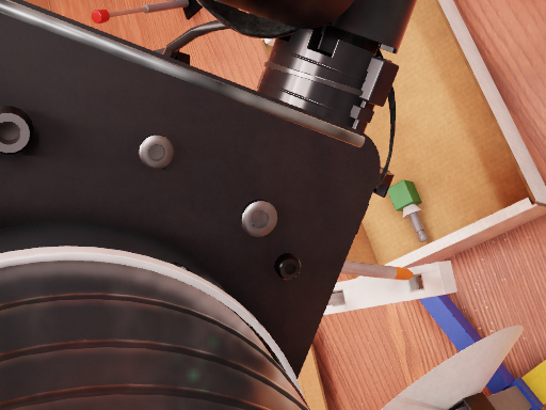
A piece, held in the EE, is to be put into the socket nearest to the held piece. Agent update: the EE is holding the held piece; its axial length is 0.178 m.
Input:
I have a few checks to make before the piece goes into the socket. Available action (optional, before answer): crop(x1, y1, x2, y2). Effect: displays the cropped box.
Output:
crop(330, 210, 440, 320)
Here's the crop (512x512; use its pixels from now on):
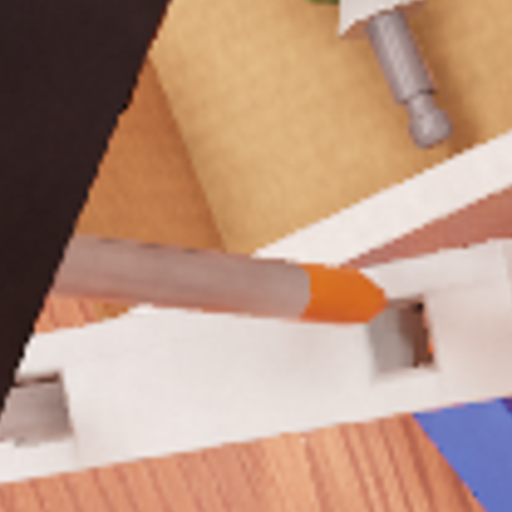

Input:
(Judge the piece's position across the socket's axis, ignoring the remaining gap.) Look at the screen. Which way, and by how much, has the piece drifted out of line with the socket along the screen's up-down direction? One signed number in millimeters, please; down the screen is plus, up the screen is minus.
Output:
-3.7 mm

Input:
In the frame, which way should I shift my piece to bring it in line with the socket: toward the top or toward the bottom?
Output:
bottom

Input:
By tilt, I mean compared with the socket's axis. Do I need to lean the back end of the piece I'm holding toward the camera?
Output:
Yes.

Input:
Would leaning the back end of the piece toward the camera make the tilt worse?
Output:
No

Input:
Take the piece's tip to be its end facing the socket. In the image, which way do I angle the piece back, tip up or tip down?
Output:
Tip up

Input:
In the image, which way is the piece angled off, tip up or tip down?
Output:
Tip down

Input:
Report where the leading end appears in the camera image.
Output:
(377, 300)

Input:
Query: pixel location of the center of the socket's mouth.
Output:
(396, 339)

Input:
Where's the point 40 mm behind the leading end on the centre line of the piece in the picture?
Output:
(102, 269)

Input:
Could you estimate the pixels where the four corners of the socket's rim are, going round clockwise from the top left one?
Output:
(359, 311), (420, 299), (435, 367), (373, 379)

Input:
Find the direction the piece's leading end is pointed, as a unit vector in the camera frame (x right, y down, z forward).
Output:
[0.71, 0.14, 0.69]

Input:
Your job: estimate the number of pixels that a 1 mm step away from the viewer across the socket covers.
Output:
9.9

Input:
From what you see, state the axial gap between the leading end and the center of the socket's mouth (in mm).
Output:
4.3 mm

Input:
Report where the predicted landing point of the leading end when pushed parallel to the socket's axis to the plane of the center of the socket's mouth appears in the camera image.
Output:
(397, 299)

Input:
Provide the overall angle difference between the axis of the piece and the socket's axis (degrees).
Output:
10°
